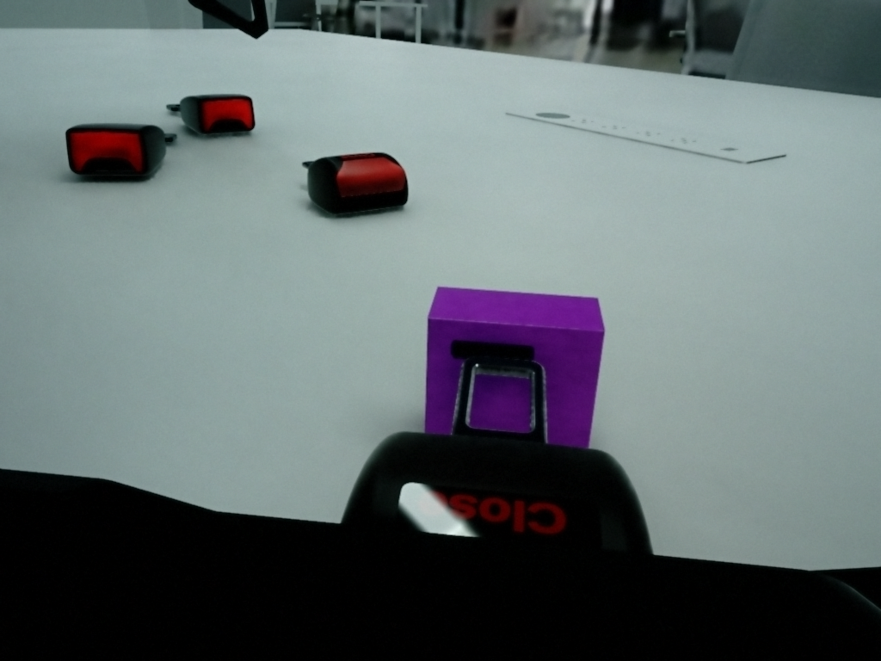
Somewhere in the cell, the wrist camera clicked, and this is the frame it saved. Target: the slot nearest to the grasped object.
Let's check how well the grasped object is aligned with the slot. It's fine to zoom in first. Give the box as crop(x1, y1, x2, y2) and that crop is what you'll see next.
crop(280, 170, 670, 560)
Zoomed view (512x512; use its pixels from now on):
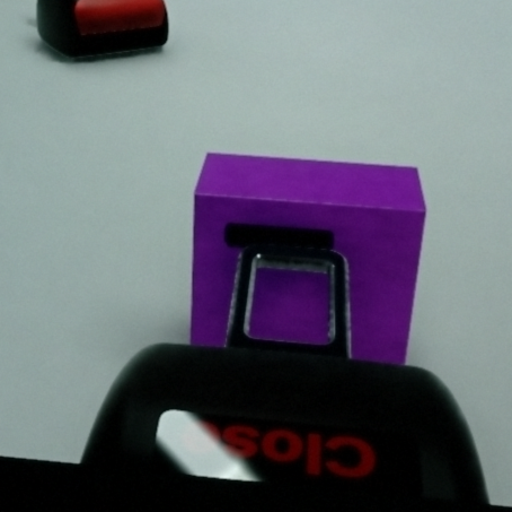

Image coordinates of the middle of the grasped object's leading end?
(293, 251)

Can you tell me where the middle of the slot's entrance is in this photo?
(278, 238)

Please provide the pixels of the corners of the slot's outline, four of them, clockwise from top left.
(225, 222), (334, 231), (332, 254), (224, 246)

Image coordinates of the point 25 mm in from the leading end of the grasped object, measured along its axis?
(288, 334)

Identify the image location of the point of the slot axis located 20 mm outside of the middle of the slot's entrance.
(273, 286)

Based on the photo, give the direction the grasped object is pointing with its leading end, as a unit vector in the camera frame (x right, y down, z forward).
[0.11, -0.51, 0.85]

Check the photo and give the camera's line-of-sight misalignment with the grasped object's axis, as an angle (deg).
33

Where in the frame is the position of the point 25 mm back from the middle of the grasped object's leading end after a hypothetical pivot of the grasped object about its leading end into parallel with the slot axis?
(288, 321)

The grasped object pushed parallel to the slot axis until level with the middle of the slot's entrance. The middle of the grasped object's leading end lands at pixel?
(297, 210)

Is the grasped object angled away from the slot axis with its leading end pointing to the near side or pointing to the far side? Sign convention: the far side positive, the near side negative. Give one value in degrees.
-6

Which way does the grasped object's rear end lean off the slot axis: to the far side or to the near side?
far side

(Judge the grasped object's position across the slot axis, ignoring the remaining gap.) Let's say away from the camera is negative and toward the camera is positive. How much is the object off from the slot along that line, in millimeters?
+6.8 mm

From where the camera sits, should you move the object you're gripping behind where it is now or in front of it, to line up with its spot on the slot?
Behind

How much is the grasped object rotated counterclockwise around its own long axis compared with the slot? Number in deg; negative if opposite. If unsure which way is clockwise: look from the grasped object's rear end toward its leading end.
-1
